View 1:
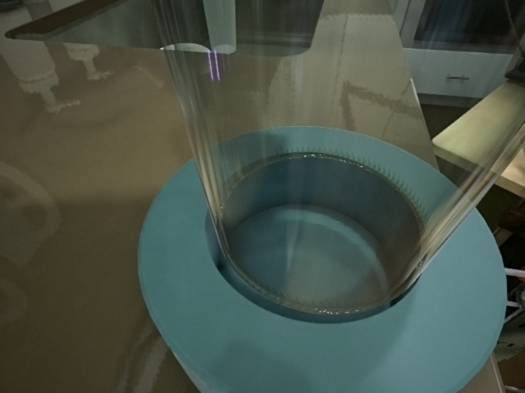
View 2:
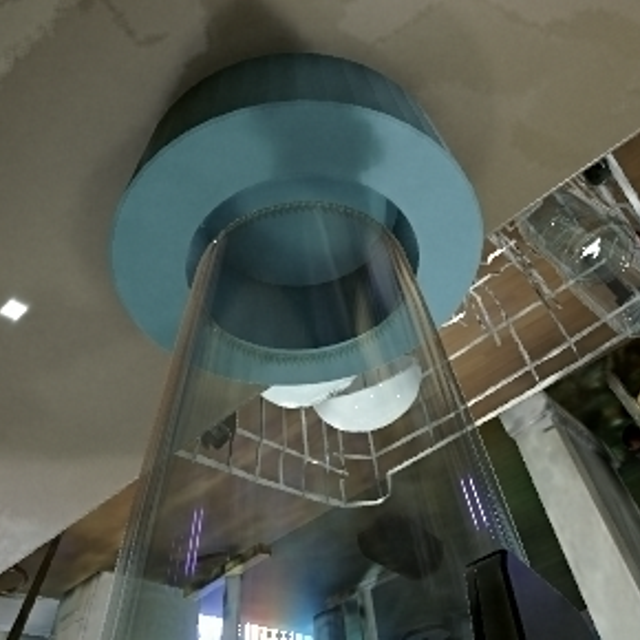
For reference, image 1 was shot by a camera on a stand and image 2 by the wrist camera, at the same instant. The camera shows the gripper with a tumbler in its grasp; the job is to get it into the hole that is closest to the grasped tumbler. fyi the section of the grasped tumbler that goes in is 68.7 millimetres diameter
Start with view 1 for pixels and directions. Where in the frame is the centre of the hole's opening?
[312, 216]

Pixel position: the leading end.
[317, 216]

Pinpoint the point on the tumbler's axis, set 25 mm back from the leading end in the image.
[328, 155]

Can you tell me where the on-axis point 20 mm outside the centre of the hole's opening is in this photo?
[319, 171]

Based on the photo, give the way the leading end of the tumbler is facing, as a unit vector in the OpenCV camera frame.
[0.02, 0.71, 0.71]

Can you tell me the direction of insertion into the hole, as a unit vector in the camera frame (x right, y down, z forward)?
[0.01, 0.71, 0.71]

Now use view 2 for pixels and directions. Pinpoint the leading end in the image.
[304, 287]

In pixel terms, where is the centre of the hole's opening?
[306, 273]

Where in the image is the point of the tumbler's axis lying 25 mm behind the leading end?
[309, 352]

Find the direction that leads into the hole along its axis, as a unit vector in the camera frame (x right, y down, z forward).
[-0.13, -0.55, 0.82]

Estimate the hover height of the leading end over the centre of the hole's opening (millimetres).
3

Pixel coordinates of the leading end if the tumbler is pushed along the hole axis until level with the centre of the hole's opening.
[304, 280]

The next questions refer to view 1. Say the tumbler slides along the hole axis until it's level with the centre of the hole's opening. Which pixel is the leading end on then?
[316, 222]

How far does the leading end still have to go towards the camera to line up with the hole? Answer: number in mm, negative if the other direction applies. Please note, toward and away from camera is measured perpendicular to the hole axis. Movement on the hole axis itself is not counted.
-2

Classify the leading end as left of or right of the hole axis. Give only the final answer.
Right

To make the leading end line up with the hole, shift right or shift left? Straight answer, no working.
Left
